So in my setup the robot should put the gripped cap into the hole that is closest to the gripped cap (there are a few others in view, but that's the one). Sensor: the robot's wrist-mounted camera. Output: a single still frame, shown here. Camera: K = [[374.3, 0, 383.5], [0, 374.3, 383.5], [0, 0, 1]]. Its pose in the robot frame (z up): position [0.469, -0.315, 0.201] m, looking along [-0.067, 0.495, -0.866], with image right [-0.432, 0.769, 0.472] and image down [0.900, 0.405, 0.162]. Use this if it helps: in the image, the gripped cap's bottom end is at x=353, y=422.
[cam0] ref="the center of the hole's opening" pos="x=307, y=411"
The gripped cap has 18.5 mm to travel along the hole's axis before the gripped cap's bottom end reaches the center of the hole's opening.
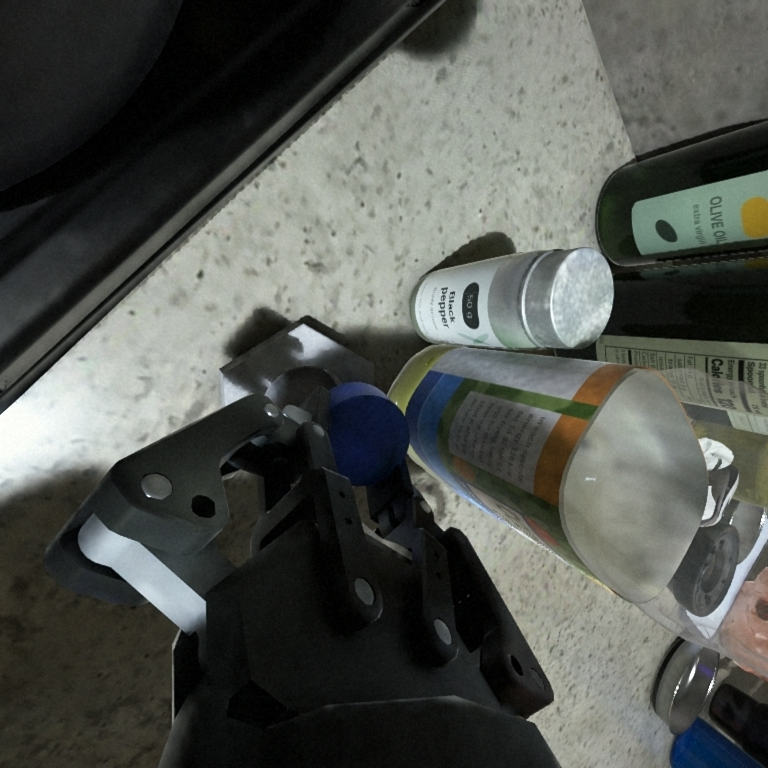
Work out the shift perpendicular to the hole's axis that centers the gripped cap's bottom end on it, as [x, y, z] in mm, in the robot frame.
[5.2, -16.9, 0.0]

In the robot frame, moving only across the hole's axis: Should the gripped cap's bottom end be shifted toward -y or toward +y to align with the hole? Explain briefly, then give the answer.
Move to the right ≈ -17.2 mm, along [-0.49, 0.87, 0.00]
Move toward the bottom of the picture ≈ -3.7 mm, along [0.87, 0.49, 0.00]
y: -17.2 × 0.87 + -3.7 × 0.49 = -16.8 mm
So: -y

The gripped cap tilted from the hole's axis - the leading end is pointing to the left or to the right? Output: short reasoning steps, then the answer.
Leading end at x=353, y=422
20 mm back along its center line: x=361, y=438
If it were straight, that would be at x=371, y=434
The difference has a component of 9.0 px to the left
At about 2.07 px/mm, that's 9.0 / 2.07 = 4.3 mm
Its back end leans asin(4.3 / 20) = 12° that way, so its leading end points to the right
So: right

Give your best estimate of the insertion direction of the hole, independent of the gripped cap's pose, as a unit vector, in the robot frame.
[0.00, 0.00, -1.00]

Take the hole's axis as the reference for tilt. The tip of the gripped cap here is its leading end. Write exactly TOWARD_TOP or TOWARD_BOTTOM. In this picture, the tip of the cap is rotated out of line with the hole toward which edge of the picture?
TOWARD_TOP

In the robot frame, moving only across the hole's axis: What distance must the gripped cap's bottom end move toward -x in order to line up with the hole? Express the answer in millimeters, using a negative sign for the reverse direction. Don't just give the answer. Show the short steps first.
Move to the right ≈ -17.2 mm, along [-0.49, 0.87, 0.00]
Move toward the bottom of the picture ≈ -3.7 mm, along [0.87, 0.49, 0.00]
x: -17.2 × -0.49 + -3.7 × 0.87 = 5.2 mm
So: -5.2

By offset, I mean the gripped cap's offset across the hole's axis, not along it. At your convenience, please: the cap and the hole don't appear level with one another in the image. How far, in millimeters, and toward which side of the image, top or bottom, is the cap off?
Toward the bottom, 3.7 mm

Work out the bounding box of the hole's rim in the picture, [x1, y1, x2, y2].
[260, 366, 349, 455]

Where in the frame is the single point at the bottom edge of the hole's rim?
x=309, y=454

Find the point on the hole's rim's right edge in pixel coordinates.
x=349, y=406

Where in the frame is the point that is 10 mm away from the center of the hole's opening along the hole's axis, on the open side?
x=313, y=415

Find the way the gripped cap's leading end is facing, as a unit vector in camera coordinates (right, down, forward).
[-0.27, -0.24, 0.93]
